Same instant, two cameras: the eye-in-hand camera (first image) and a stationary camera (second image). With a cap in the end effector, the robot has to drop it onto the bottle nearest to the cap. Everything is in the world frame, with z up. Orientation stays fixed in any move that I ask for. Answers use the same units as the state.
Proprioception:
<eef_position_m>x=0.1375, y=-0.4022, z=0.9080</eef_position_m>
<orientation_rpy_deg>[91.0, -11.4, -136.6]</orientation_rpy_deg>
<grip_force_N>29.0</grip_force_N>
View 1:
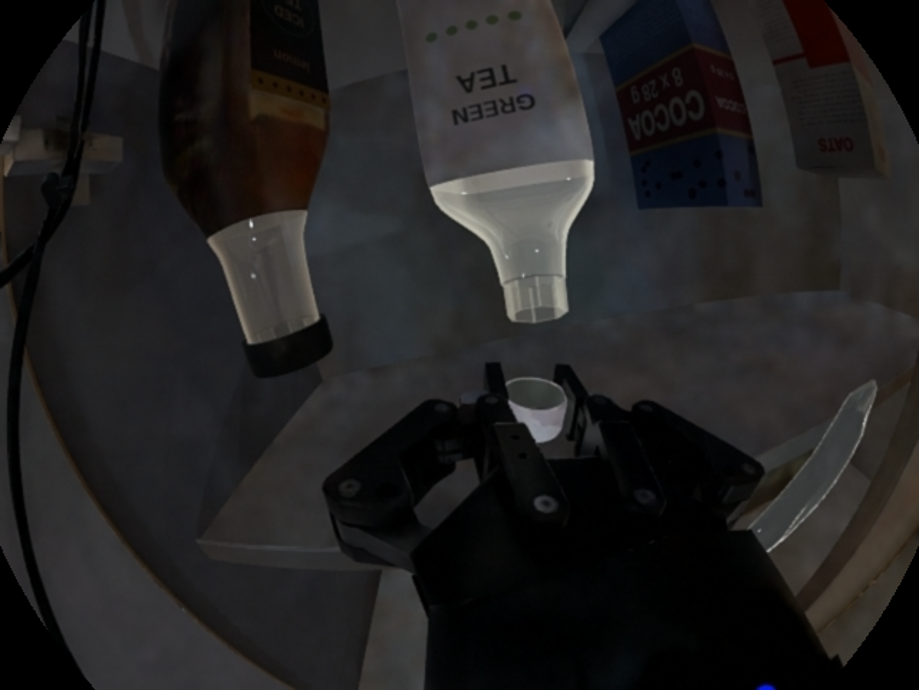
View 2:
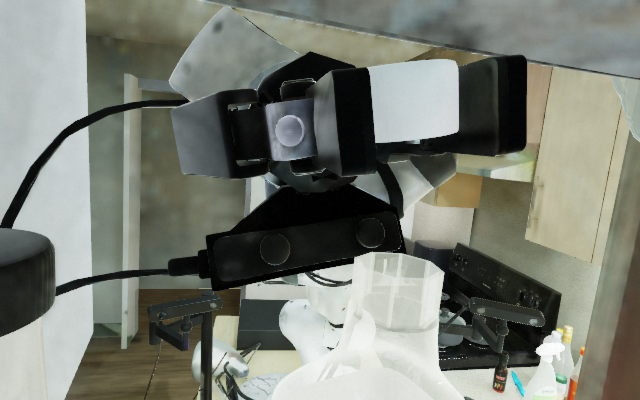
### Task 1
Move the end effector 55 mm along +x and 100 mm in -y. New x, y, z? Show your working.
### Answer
Now at x=0.1375, y=-0.4022, z=0.9080
Move by x=0.0550, y=-0.1000, z=0.0000
x: 0.1375 + 0.0550 = 0.1925
y: -0.4022 - 0.1000 = -0.5022
z: 0.9080 + 0.0000 = 0.9080
Answer: x=0.1925, y=-0.5022, z=0.9080
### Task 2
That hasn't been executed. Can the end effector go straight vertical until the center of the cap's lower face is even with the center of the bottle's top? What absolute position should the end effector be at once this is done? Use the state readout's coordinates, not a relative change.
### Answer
x=0.1375, y=-0.4022, z=0.8721
